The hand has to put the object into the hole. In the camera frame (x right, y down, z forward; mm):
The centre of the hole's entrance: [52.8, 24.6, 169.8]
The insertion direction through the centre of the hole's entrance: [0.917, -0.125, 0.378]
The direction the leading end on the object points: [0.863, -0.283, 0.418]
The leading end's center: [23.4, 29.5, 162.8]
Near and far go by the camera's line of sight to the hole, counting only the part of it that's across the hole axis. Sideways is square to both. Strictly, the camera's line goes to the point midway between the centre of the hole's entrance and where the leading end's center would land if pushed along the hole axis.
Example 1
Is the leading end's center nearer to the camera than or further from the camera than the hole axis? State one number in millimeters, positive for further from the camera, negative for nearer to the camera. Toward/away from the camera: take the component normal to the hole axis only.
4.8
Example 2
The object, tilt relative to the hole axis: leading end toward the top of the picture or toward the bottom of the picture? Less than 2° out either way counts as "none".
up
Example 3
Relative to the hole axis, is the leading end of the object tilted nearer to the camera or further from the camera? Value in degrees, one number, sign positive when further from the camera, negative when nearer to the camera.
1
